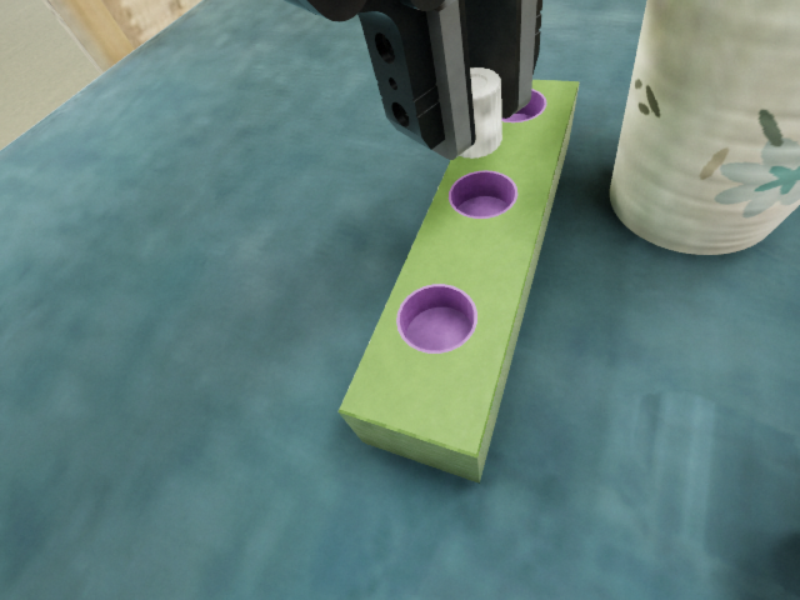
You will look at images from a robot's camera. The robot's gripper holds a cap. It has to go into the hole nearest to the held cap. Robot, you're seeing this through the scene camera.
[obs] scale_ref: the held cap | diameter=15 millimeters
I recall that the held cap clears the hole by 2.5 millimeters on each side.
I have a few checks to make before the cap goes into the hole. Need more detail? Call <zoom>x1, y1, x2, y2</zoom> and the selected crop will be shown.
<zoom>350, 50, 580, 280</zoom>
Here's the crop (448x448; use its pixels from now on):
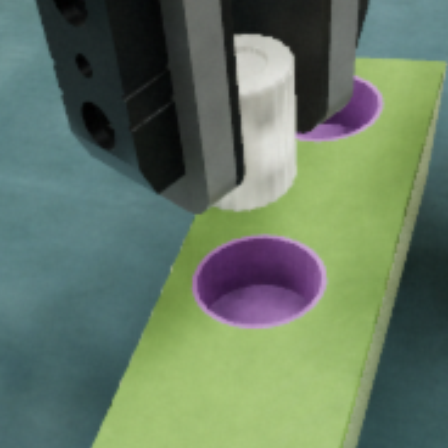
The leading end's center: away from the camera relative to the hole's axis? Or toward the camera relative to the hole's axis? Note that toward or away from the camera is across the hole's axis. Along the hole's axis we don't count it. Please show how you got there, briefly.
Leading end at (243, 177), hole at (258, 279)
Gap along the axis ≈ 19.4 mm
Pushed straight in, it lands at (246, 276)
Its miss has a component of 3.8 px away from the camera
Scale that way ≈ 4.26 px/mm
Offset = 3.8 / 4.26 = 0.9 mm
So: Away
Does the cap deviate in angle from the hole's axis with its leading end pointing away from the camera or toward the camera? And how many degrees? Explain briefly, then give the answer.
If it were straight, the cap would be seen about 53° from end-on
It's seen about 52° from end-on
Its top leans 53 - 52 = 1° toward the camera, so its leading end points away from the camera
So: Away, 1°
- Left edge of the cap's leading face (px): (191, 182)
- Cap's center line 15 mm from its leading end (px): (239, 83)
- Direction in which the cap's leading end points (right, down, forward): [0.17, 0.53, 0.83]
